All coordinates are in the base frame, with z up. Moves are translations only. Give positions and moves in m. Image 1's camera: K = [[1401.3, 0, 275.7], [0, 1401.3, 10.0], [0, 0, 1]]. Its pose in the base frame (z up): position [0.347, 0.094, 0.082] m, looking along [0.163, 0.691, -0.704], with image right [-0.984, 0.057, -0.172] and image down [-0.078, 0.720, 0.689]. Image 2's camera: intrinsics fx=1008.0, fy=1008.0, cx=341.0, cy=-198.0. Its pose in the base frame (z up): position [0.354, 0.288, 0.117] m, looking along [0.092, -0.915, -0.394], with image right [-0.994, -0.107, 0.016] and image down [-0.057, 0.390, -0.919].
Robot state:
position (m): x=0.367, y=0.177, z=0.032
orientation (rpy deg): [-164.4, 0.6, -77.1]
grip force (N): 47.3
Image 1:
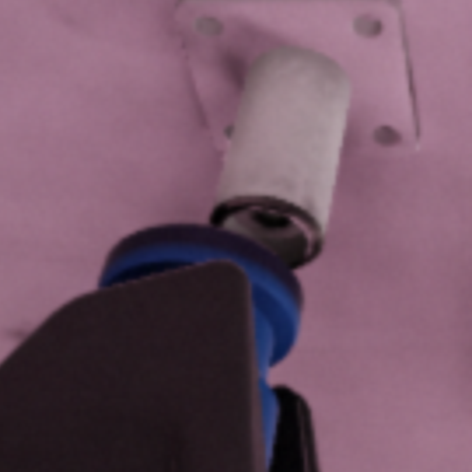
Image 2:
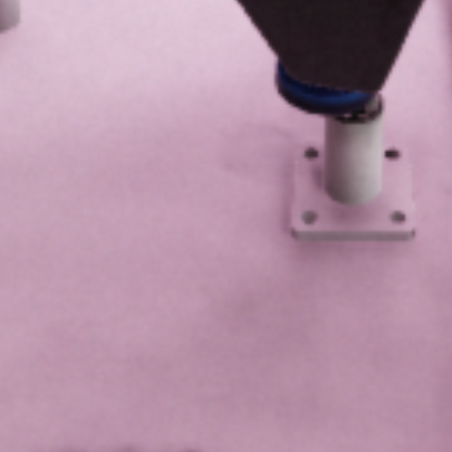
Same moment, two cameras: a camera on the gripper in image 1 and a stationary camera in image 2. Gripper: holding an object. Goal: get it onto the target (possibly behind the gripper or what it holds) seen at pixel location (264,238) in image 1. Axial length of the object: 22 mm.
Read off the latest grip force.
47.3 N

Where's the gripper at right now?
x=0.367, y=0.177, z=0.032
